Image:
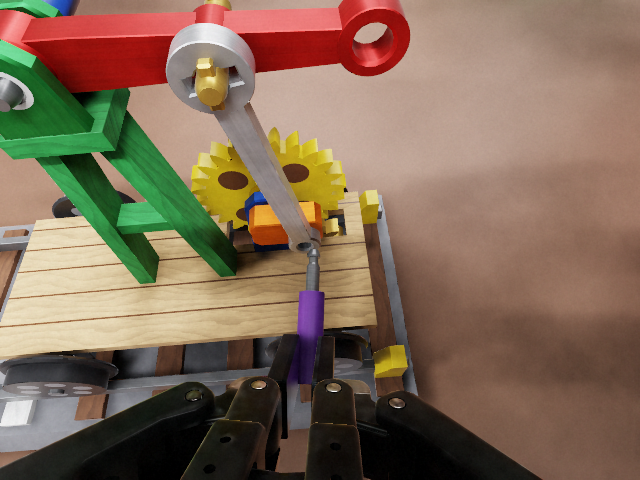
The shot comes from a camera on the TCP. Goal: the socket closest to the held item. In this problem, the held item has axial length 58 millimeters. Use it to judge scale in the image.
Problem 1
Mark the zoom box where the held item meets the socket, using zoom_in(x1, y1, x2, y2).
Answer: zoom_in(260, 220, 360, 320)
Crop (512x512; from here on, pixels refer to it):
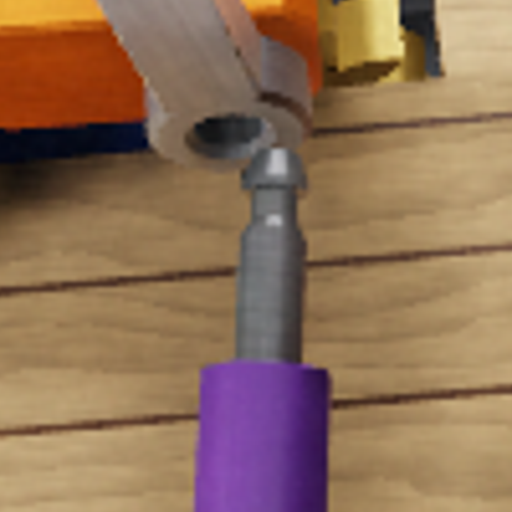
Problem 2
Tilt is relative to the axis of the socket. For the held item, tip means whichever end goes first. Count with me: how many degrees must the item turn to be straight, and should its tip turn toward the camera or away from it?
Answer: 11 degrees, away from the camera.
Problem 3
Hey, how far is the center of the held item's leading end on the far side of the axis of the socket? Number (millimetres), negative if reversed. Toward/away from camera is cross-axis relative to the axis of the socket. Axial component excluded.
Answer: -0.1
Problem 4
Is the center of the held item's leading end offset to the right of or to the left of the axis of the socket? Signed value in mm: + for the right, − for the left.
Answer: +4.1
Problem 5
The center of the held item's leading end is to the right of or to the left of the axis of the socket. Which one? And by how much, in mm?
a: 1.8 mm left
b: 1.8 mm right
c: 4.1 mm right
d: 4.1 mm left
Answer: c
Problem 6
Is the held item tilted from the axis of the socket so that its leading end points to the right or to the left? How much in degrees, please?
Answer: Right, 6°
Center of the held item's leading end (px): (277, 154)
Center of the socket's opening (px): (230, 136)
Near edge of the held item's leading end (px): (276, 145)
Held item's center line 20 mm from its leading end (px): (267, 375)
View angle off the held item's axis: 73°
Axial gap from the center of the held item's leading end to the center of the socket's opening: 2.1 mm
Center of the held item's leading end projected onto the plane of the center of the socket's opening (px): (275, 133)
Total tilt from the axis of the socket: 12°
